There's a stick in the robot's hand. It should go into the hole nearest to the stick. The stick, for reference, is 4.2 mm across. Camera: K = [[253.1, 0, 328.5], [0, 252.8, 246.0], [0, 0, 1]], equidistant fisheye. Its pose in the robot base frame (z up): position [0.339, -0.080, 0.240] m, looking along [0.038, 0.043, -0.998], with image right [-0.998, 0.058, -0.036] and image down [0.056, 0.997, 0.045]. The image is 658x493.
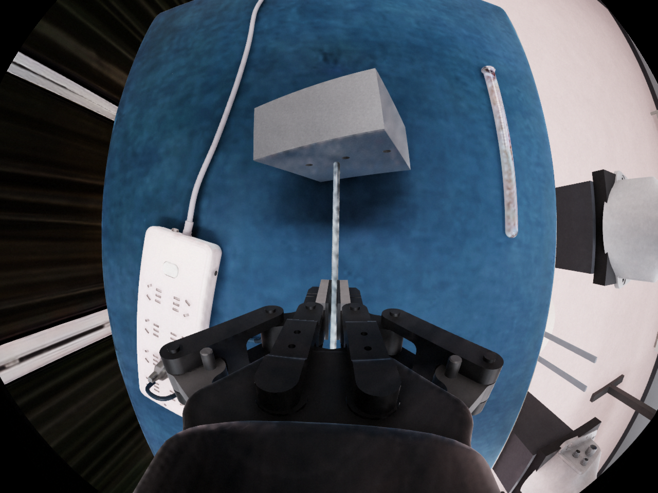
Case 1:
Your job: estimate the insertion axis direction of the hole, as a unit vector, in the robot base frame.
[0.00, -1.00, 0.00]

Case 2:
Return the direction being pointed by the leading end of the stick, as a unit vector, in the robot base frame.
[-0.08, -1.00, -0.06]

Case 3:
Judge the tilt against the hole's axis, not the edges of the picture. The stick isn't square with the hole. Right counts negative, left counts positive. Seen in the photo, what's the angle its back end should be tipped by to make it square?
-4°

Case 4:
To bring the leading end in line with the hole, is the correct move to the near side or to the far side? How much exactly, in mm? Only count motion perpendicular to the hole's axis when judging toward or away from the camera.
Can't tell exactly from this view: somewhere between 4.0 mm to the near side and 6.0 mm to the far side. A closer look or another angle would help.

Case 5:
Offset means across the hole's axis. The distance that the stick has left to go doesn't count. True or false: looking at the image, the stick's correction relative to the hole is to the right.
True

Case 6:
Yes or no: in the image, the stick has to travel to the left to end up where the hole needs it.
No

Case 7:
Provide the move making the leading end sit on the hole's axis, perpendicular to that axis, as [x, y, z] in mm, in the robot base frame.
[-6.3, 0.0, -3.3]

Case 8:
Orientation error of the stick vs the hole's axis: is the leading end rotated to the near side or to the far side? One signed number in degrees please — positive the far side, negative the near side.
+4

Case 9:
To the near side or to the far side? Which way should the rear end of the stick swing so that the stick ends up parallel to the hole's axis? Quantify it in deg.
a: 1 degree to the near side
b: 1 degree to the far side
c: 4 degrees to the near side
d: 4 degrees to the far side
d

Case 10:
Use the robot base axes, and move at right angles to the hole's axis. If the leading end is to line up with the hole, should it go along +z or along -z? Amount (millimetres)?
Unclear from this view: probably between 9.0 mm -z and 2.0 mm +z. A closer look or another angle would help.

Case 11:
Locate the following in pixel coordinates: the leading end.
x=336, y=162

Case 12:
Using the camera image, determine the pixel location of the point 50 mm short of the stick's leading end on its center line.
x=335, y=237

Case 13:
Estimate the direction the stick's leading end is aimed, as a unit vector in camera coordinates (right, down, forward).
[0.02, -1.00, 0.01]

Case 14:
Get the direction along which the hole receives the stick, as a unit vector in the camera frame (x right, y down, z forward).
[-0.06, -1.00, -0.04]

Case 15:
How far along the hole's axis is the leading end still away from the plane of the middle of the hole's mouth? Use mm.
3.8 mm

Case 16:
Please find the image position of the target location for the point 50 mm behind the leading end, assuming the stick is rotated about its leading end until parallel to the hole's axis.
x=341, y=237
